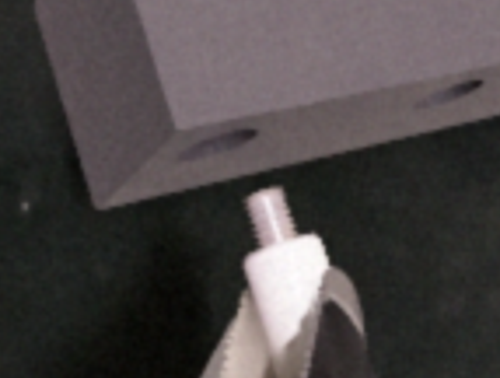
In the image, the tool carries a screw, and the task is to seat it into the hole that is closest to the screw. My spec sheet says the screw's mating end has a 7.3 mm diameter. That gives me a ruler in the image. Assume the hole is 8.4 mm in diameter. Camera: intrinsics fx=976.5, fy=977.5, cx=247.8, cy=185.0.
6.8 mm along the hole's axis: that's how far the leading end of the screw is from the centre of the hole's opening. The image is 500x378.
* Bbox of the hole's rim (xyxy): [175, 129, 257, 161]
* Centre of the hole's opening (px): (216, 145)

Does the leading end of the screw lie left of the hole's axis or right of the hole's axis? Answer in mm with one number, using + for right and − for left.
2.6

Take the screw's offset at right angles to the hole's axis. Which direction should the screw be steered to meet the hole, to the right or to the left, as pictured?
It should be steered to the left.
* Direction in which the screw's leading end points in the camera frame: [-0.31, -0.94, 0.14]

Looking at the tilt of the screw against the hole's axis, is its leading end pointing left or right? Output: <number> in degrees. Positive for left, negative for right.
-0.2

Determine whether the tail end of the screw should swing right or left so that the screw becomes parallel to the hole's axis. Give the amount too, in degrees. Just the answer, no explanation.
Right, 0.2°

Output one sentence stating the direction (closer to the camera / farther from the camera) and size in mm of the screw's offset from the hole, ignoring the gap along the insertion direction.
The screw is 8.0 mm closer to the camera.

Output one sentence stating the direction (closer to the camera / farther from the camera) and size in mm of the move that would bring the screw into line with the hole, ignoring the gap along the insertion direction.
Move it 8.0 mm farther from the camera.

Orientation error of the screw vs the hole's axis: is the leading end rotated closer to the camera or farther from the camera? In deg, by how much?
Closer, 0.8°
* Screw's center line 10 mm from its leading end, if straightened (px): (297, 299)
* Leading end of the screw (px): (261, 191)
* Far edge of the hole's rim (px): (220, 153)
